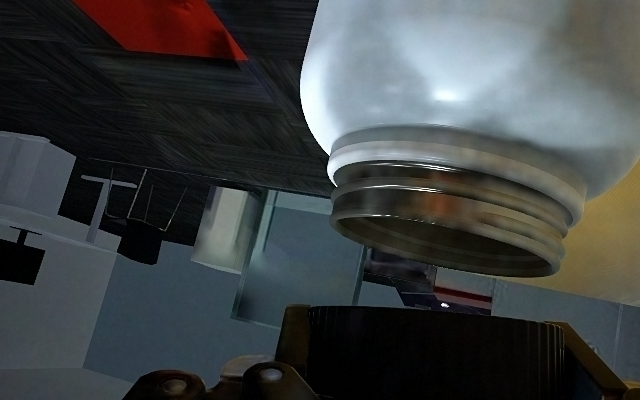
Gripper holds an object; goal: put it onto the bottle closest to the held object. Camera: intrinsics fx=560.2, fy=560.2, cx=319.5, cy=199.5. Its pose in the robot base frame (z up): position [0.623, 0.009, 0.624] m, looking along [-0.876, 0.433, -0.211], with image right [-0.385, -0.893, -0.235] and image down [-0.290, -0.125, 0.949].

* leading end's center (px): (429, 318)
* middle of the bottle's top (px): (437, 249)
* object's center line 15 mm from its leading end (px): (427, 374)
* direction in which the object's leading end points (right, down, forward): [0.09, -0.97, 0.24]
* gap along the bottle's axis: 16.4 mm
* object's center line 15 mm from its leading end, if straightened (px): (419, 373)
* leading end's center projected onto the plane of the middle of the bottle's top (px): (441, 260)

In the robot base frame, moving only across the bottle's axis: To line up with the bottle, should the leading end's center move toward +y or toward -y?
-y

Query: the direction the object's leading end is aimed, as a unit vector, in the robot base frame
[0.03, 0.15, -0.99]

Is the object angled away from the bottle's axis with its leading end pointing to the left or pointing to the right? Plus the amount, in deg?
9° left

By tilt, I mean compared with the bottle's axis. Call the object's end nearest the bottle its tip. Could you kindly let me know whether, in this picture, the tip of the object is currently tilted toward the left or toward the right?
The tip is tilted toward the left.

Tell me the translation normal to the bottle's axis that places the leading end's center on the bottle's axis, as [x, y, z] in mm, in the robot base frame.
[15.5, -2.2, 0.0]

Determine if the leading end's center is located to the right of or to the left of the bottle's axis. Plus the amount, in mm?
1.4 mm right

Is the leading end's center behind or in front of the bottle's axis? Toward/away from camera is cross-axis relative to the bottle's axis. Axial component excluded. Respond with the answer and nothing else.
behind

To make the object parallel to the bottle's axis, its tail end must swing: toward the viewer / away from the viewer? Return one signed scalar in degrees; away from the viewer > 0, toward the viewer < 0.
0

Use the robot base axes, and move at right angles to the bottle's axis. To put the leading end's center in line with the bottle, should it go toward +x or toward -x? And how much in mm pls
15.5 mm +x
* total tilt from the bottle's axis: 9°
